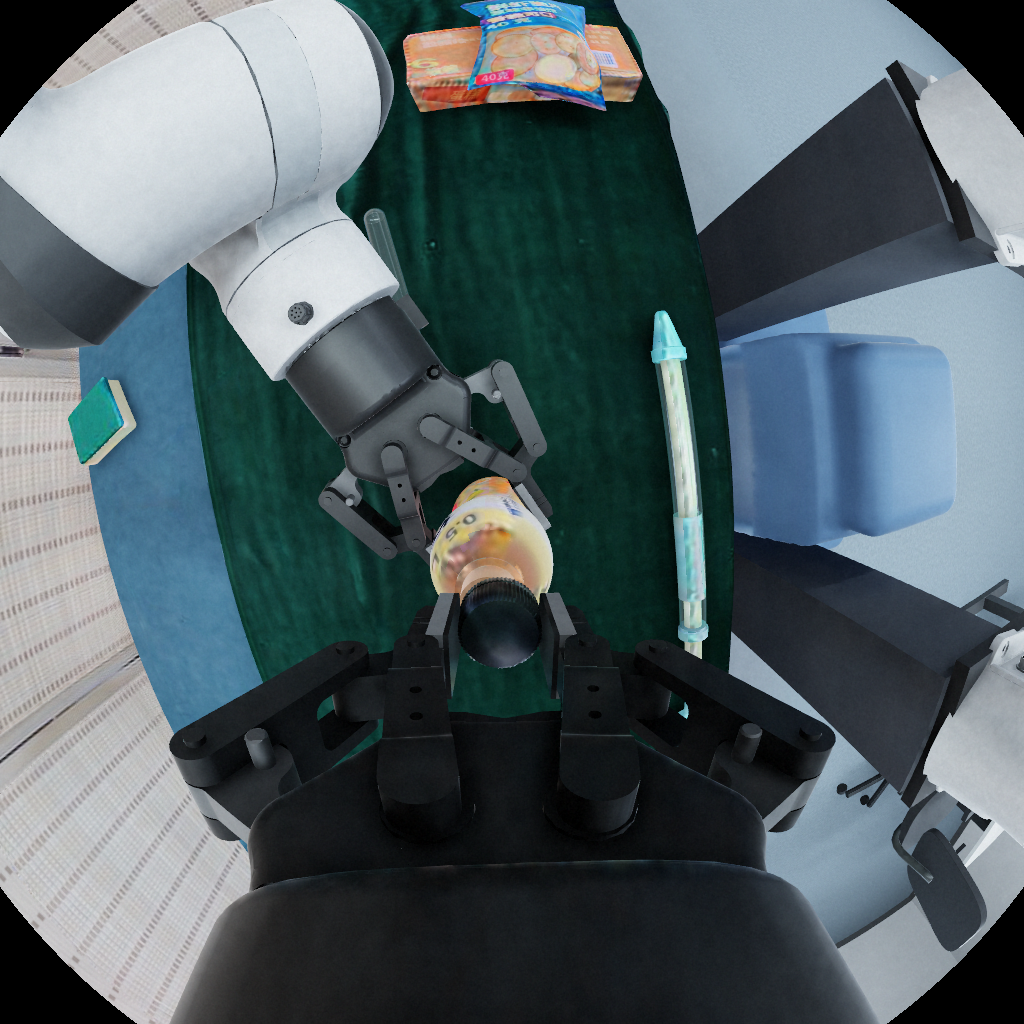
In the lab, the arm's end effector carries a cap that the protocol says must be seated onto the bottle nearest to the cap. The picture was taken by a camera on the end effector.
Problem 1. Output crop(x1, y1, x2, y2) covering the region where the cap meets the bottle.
crop(410, 510, 580, 680)
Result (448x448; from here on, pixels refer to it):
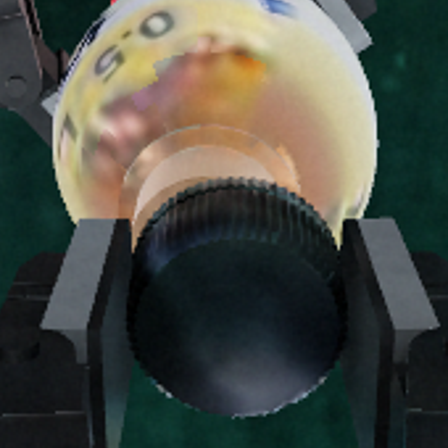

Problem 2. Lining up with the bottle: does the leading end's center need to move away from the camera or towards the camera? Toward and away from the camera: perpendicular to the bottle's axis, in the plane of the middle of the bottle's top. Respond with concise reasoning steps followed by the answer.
Leading end at (236, 273), bottle at (209, 252)
Gap along the axis ≈ 12.0 mm
Pushed straight on, it lands at (235, 241)
Its miss has a component of 11.7 px towards the camera
Scale that way ≈ 6.02 px/mm
Offset = 11.7 / 6.02 = 1.9 mm
=> Away

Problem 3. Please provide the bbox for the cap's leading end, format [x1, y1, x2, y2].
[131, 176, 341, 363]

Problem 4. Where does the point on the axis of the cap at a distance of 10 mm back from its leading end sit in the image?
(236, 305)

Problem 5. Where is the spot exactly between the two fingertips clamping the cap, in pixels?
(237, 303)

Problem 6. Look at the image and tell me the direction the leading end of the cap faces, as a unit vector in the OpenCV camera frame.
[-0.04, -0.22, 0.97]

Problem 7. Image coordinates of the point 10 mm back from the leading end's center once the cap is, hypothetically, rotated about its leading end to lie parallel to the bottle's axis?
(236, 303)

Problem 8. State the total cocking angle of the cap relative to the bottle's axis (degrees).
2
